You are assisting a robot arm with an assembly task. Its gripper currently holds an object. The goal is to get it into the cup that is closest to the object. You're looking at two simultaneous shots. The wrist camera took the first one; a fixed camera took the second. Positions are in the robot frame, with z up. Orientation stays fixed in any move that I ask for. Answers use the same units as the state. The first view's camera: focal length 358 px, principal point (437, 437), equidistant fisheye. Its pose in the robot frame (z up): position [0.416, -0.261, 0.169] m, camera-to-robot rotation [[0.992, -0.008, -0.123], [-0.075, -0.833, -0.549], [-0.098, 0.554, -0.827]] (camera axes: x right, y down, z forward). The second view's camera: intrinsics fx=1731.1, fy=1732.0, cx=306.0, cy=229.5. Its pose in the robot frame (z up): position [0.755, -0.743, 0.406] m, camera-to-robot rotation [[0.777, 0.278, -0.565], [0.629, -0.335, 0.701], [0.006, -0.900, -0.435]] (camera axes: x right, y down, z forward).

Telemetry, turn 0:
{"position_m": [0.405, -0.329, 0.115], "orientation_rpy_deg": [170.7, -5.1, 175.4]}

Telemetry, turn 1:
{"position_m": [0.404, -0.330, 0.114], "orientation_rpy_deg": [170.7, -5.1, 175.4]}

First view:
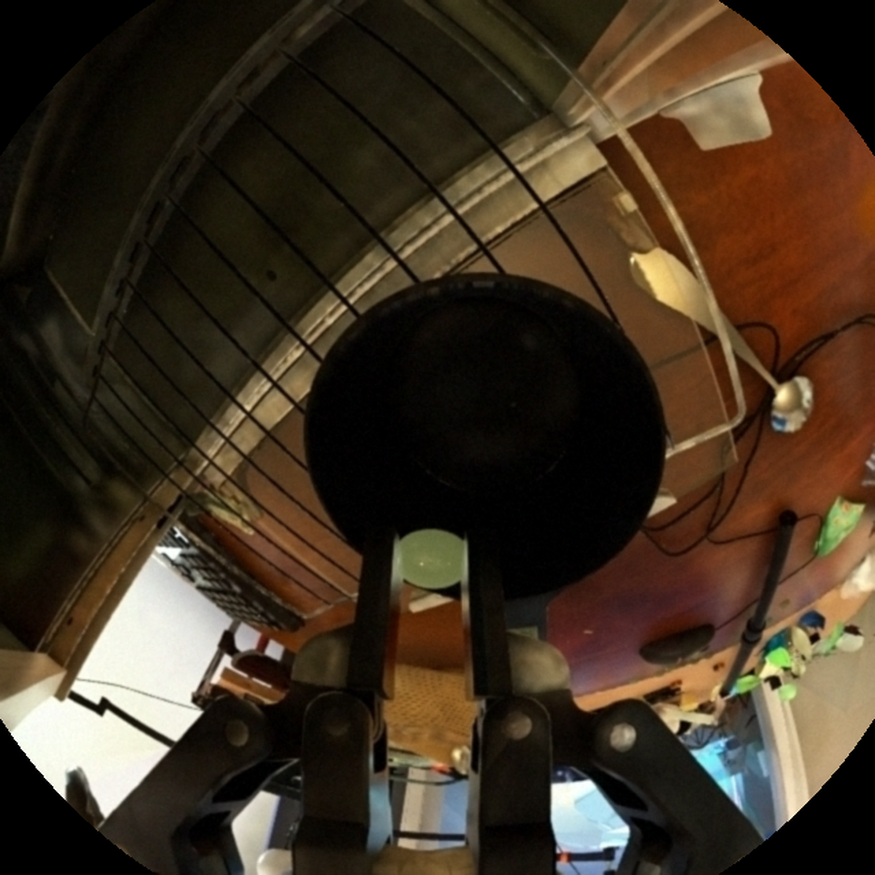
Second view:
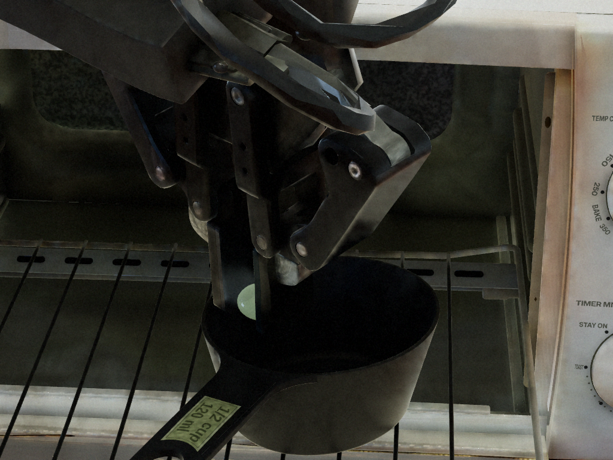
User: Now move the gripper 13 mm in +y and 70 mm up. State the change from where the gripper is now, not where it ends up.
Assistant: [0.000, 0.013, 0.070]

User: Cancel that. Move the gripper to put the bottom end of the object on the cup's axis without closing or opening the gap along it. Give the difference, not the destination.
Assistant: [0.014, 0.016, 0.000]
